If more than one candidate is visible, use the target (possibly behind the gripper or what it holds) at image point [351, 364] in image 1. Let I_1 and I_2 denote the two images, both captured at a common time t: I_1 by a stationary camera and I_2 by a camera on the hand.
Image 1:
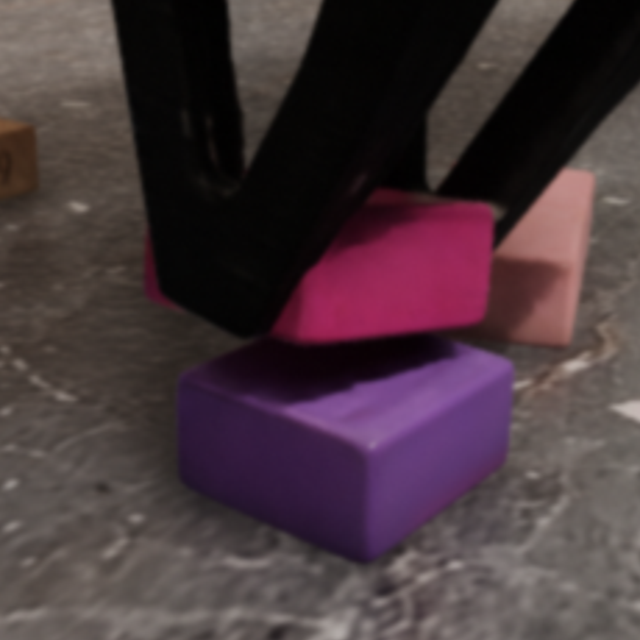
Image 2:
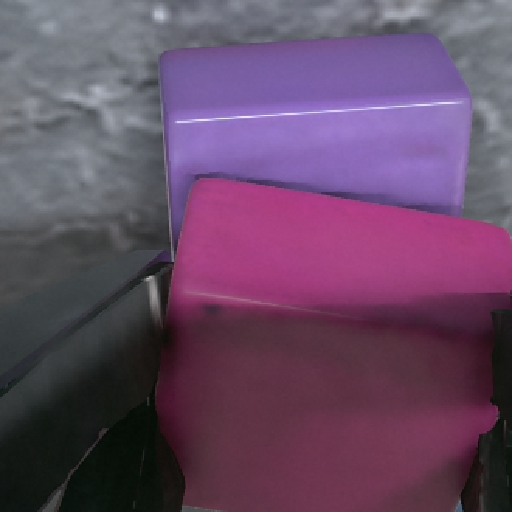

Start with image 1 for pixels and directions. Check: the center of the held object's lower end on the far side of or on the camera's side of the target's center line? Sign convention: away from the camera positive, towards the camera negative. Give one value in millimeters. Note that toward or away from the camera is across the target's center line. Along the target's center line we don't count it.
4.1
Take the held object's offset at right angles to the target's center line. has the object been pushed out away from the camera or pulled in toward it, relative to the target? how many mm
pushed out away from the camera, 4.1 mm
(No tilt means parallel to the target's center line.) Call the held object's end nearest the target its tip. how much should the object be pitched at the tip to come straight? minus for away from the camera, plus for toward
-12°
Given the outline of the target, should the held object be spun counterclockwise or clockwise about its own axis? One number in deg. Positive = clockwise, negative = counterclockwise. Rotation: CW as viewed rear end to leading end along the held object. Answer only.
-9
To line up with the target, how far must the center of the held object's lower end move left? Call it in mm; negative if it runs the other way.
-4.5
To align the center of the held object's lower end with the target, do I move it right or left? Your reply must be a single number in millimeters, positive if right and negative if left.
4.5
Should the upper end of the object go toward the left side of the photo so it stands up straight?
Yes
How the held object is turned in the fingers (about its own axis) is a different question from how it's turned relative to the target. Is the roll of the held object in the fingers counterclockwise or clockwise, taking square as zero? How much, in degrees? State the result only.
clockwise, 11 deg
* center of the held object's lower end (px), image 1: [315, 314]
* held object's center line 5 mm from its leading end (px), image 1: [318, 274]
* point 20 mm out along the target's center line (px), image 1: [356, 206]
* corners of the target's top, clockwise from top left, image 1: [171, 371], [335, 300], [519, 357], [372, 448]
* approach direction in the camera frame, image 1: [-0.07, 0.95, 0.31]
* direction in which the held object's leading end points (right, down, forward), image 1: [-0.09, 0.99, 0.11]
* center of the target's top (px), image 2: [320, 232]
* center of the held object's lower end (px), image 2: [323, 309]
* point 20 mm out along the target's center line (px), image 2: [360, 368]
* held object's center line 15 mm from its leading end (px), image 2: [319, 429]
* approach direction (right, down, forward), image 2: [-0.12, -0.52, 0.85]
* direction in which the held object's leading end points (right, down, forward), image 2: [0.08, -0.60, 0.80]
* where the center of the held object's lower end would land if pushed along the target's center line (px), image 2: [315, 279]
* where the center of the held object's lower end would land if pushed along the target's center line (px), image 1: [314, 349]
